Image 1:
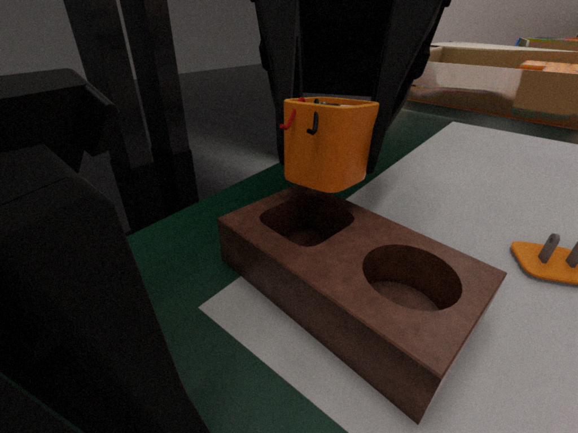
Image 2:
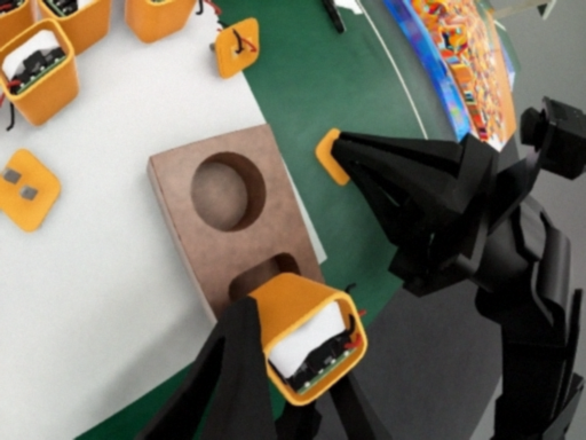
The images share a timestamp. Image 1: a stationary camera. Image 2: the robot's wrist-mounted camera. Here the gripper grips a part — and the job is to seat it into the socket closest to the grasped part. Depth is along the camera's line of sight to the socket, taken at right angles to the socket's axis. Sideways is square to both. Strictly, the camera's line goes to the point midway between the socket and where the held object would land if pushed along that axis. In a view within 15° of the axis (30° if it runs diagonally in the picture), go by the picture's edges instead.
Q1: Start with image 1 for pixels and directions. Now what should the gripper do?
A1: Tilt the part's rear end 7° toward the viewer, pivoting on its leading end. Roll it 7° clockwise, as seen from its rear end. Shift the part 6.9 mm to the left and 6.8 mm toward the viewer. Then slide it straight in.
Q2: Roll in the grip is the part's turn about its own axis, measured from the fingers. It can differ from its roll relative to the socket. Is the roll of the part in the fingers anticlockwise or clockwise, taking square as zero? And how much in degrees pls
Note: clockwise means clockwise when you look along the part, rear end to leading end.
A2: clockwise, 29°
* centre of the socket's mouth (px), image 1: x=307, y=217
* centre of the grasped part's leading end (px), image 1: x=325, y=179
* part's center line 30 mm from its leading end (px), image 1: x=331, y=111
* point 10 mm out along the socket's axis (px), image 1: x=308, y=198
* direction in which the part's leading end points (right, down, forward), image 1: [-0.04, 0.90, 0.43]
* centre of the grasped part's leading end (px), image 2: x=272, y=315
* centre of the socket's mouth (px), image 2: x=272, y=297
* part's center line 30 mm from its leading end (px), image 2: x=314, y=348
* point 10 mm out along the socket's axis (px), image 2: x=283, y=301
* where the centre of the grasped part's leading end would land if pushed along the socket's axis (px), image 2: x=254, y=305
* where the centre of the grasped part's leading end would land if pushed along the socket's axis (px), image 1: x=322, y=211
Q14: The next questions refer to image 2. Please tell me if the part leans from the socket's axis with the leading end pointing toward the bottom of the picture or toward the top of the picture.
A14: up
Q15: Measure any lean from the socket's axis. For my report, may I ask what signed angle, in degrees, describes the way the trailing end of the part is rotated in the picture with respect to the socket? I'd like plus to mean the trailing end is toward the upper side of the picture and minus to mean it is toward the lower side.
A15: -7°
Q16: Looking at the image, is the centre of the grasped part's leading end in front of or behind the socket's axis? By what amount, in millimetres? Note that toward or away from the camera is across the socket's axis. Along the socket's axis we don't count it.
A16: in front, 6.7 mm
